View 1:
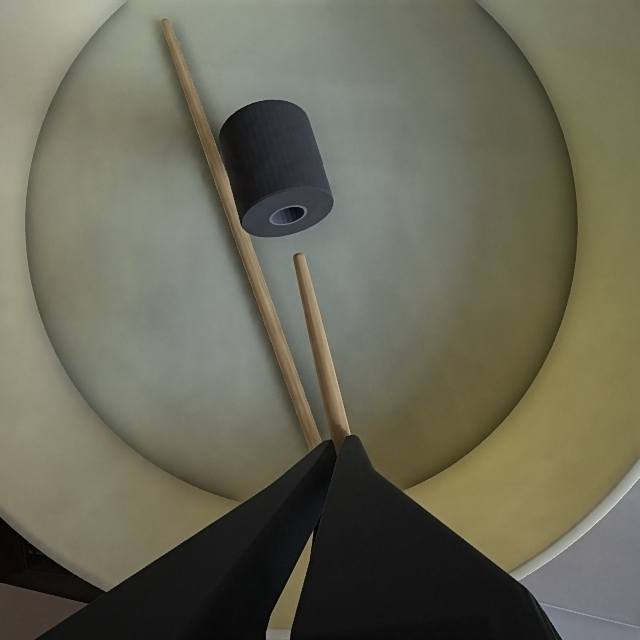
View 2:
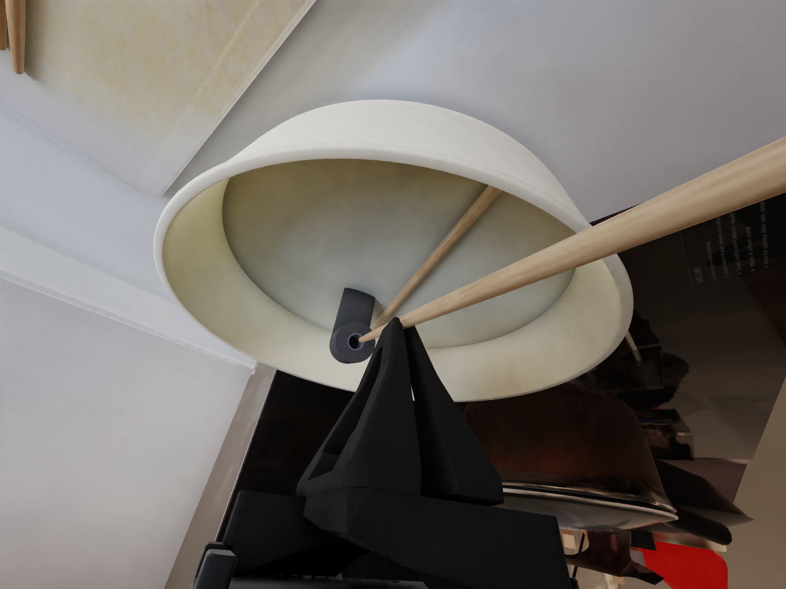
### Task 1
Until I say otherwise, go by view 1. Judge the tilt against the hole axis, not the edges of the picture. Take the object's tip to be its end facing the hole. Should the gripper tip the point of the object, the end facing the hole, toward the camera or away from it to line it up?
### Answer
Away from it
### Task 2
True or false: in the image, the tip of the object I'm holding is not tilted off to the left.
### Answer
True
